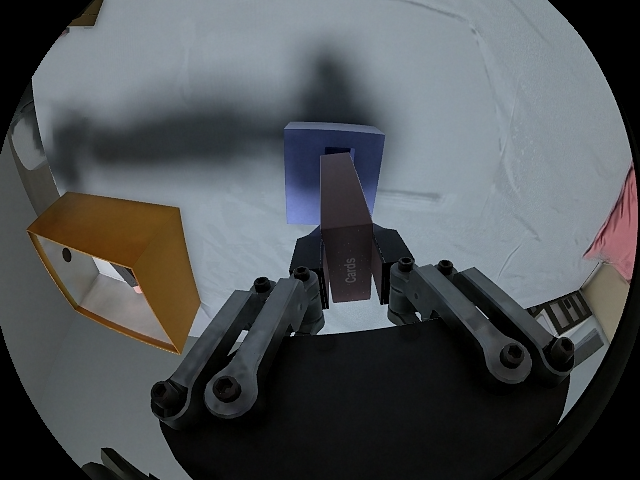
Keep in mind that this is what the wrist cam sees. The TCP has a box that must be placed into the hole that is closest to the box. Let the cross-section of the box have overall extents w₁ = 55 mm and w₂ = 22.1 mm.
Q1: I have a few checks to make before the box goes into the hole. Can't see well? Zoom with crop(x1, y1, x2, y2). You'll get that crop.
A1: crop(240, 90, 480, 330)
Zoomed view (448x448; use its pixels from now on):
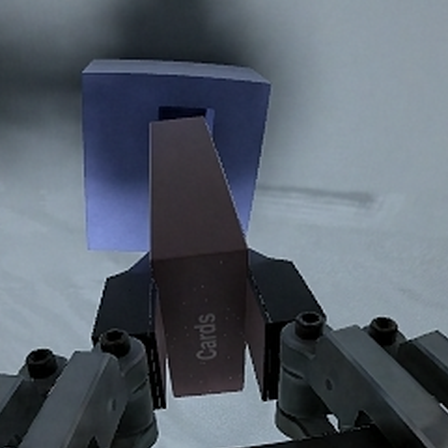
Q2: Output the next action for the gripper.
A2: Tilt the box's tail end 3° nearer to the camera, pivoting on its leading end. Roll it 10° clockwise, as seen from its tail end. Move the box 5 mm further from the camera. Then push it straight in.
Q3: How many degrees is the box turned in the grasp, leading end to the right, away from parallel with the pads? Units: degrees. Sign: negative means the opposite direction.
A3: 0
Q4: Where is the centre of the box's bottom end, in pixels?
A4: [183, 178]
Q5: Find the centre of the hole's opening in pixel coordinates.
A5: [182, 165]
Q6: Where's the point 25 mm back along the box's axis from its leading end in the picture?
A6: [187, 208]
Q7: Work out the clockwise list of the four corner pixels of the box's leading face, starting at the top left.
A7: [148, 121], [204, 115], [212, 228], [165, 234]
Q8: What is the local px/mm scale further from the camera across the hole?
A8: 1.9
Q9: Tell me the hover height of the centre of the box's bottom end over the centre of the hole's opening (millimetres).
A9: 26
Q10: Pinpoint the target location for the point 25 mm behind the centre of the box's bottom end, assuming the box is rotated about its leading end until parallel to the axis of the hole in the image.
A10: [188, 205]
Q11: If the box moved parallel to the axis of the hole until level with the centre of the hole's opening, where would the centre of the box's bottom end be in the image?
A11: [179, 157]
